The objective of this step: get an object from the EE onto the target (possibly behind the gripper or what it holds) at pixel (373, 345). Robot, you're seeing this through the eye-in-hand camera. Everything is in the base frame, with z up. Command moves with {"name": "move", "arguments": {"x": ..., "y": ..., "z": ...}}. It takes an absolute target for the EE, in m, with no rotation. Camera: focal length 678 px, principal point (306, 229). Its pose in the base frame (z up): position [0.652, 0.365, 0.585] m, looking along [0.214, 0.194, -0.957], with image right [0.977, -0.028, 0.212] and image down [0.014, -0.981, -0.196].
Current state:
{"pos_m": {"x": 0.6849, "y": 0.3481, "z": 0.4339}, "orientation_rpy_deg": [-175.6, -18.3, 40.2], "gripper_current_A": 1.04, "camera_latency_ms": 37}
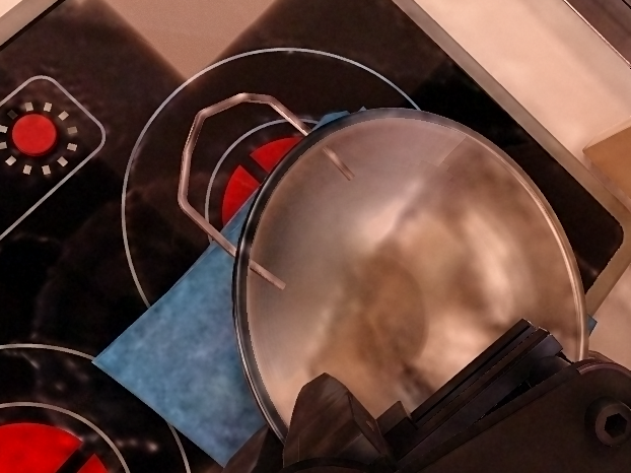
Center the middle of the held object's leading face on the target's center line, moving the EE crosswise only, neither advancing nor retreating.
{"name": "move", "arguments": {"x": 0.6878, "y": 0.3404, "z": 0.4339}}
